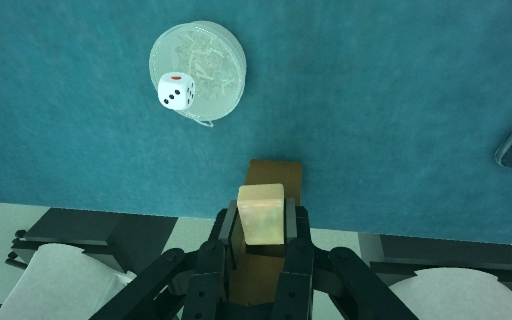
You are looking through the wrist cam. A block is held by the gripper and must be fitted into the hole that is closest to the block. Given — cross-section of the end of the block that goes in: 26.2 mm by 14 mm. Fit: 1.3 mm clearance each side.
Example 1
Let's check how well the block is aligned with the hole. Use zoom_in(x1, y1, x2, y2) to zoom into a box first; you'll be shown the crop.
zoom_in(200, 170, 320, 290)
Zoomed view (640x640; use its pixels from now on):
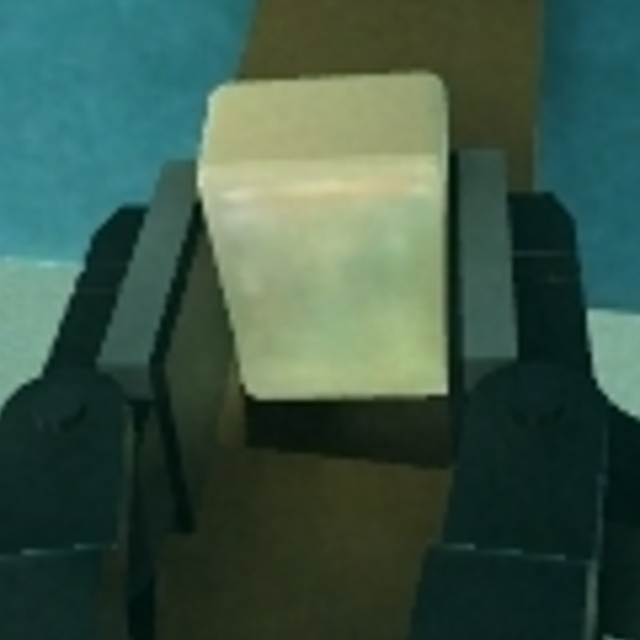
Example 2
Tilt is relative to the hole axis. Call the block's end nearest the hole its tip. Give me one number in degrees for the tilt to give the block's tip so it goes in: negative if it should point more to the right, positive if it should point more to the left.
+5°
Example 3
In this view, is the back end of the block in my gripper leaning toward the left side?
Yes
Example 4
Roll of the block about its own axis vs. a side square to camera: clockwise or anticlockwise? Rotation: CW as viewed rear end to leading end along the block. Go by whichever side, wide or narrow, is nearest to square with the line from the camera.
Clockwise
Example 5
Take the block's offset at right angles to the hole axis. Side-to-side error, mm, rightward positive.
1.6 mm
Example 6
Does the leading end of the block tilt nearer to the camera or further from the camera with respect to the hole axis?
Further
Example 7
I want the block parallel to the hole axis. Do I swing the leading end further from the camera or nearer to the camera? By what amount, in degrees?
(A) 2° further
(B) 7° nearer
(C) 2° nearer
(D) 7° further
C
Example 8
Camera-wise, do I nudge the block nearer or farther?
nearer
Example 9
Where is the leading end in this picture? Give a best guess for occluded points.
[352, 355]
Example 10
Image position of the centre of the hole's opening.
[340, 398]
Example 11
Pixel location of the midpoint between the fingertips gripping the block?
[337, 254]
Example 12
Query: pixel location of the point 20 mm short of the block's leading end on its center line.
[336, 253]
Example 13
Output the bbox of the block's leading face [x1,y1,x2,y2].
[247, 308, 454, 404]
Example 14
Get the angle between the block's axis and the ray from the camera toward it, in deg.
35
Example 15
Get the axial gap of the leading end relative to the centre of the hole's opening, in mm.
2.4
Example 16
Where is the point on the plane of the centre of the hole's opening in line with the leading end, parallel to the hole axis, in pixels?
[352, 367]
